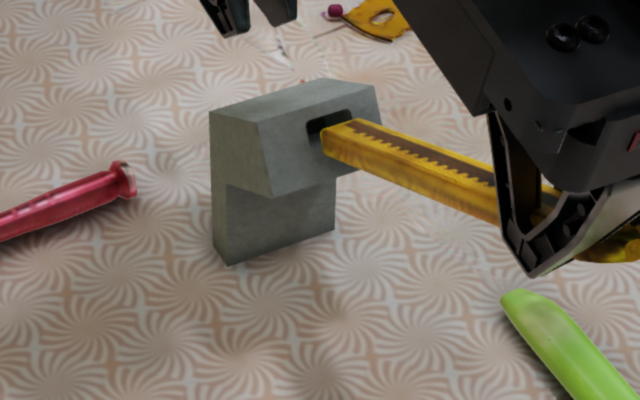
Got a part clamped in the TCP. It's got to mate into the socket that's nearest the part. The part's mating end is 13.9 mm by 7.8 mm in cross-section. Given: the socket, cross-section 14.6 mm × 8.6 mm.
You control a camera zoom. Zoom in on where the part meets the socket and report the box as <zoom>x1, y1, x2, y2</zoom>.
<zoom>290, 50, 460, 220</zoom>
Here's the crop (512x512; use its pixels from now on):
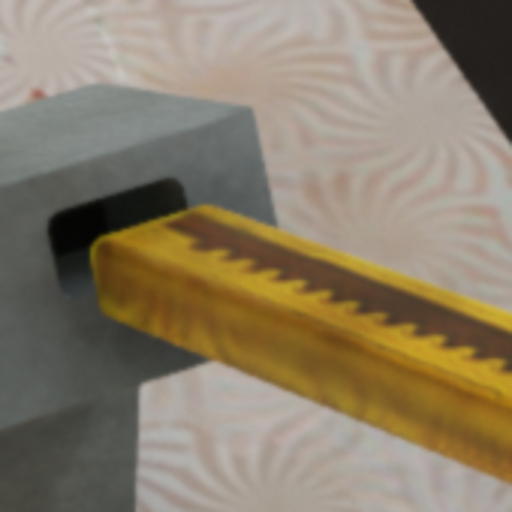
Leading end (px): (154, 258)
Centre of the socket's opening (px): (122, 238)
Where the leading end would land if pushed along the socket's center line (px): (140, 255)
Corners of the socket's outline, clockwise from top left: (44, 215), (180, 173), (199, 260), (63, 303)
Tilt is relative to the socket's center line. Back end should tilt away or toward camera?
toward
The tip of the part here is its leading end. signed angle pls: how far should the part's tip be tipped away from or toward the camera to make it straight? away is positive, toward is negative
+2.5°
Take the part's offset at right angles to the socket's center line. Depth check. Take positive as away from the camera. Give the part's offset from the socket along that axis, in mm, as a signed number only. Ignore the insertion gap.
+2.3
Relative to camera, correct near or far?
Near
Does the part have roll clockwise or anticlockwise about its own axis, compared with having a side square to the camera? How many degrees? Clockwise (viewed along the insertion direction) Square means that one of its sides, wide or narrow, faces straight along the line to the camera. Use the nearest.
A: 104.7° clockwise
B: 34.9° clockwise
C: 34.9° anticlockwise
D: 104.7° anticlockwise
C
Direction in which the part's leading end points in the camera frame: [-0.45, -0.21, 0.87]
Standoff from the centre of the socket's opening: 3.0 mm
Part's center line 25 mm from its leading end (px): (283, 308)
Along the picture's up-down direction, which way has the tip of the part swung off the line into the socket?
Upward
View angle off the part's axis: 29.5°
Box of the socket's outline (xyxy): [44, 173, 199, 303]
